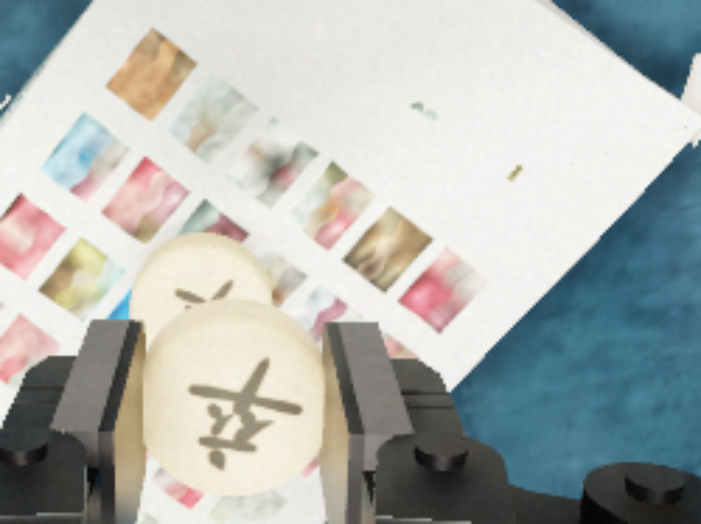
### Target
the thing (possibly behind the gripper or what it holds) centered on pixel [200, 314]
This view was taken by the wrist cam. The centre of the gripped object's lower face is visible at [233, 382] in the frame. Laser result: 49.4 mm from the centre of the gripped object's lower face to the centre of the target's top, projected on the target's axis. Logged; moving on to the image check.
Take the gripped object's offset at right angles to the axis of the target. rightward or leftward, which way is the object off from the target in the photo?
rightward
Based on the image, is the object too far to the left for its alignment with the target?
No
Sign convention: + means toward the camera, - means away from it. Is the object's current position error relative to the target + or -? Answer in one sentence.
The error is +.
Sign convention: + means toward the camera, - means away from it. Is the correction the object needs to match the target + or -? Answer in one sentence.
The correction is -.
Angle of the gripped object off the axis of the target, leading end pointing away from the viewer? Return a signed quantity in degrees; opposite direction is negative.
-1
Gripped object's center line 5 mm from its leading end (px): [233, 397]
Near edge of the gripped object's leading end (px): [240, 294]
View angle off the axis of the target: 20°
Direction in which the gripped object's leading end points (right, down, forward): [0.03, -0.34, 0.94]
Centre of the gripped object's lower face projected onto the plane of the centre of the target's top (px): [236, 271]
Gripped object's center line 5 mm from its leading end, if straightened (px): [233, 397]
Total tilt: 1°
